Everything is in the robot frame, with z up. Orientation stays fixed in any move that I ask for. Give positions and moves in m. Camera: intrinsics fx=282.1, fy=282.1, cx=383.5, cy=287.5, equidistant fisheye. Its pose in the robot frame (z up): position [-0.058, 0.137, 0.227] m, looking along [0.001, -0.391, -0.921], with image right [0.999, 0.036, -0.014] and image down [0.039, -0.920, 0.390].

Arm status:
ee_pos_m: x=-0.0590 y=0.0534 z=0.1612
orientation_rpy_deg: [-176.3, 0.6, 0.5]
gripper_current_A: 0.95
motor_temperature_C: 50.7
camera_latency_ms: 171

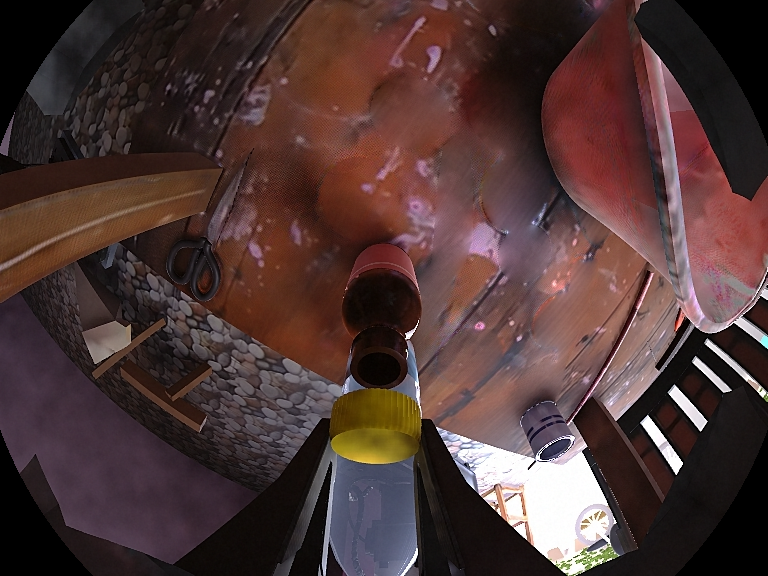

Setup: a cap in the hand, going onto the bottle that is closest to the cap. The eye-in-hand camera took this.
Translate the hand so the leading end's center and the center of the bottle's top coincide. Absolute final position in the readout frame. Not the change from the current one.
x=-0.0588 y=0.0513 z=0.1337
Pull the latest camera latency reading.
171 ms
